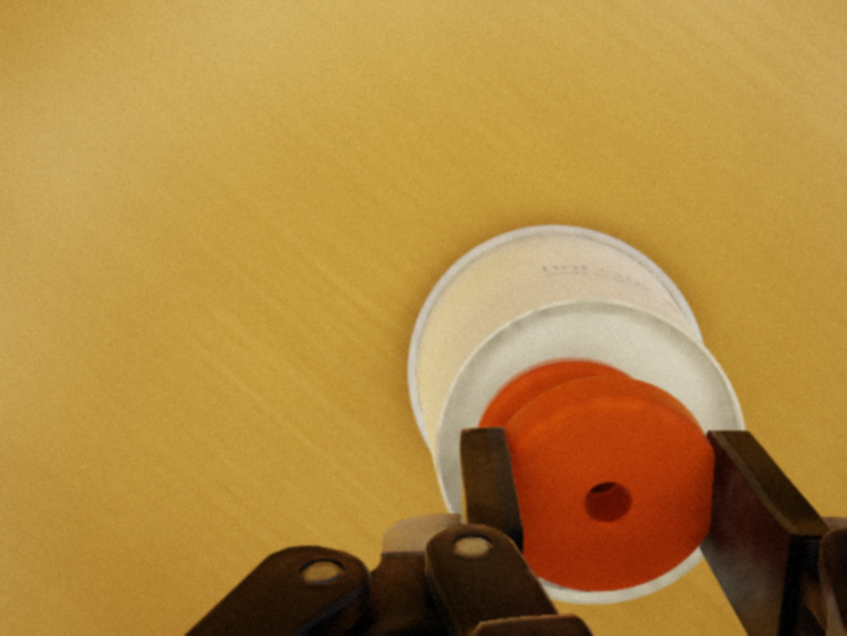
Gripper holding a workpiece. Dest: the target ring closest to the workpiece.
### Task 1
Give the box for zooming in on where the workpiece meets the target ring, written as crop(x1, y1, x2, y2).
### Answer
crop(410, 200, 820, 610)
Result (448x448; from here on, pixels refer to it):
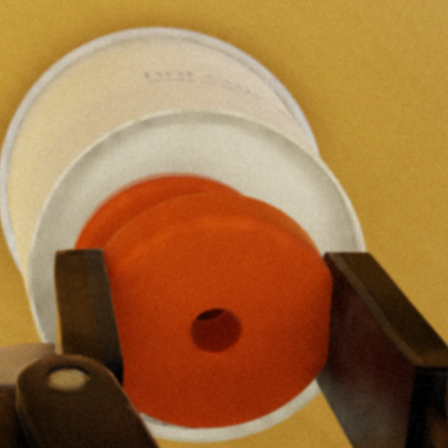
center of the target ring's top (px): (179,288)
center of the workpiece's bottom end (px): (204,295)
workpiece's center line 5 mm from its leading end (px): (210,313)
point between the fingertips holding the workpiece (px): (205,303)
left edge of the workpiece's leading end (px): (84,298)
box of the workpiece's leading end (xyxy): [85, 188, 324, 393]
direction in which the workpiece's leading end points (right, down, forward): [-0.01, -0.40, 0.92]
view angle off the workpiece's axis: 34 deg

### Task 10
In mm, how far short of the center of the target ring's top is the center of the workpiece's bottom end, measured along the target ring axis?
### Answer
Unclear from nearly end-on: probably 0 to 15 mm. A side view would settle it.
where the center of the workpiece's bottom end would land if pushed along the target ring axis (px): (197,279)

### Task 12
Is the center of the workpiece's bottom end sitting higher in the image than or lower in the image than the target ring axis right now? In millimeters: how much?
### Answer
higher, 2 mm

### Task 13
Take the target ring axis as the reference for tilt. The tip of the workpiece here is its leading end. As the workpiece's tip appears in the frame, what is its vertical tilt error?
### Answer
Tip tilted up

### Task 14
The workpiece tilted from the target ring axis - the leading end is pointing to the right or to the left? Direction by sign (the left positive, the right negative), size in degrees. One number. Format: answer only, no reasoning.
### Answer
5

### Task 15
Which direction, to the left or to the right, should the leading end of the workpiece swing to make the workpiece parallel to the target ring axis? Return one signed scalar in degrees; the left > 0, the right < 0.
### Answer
-5
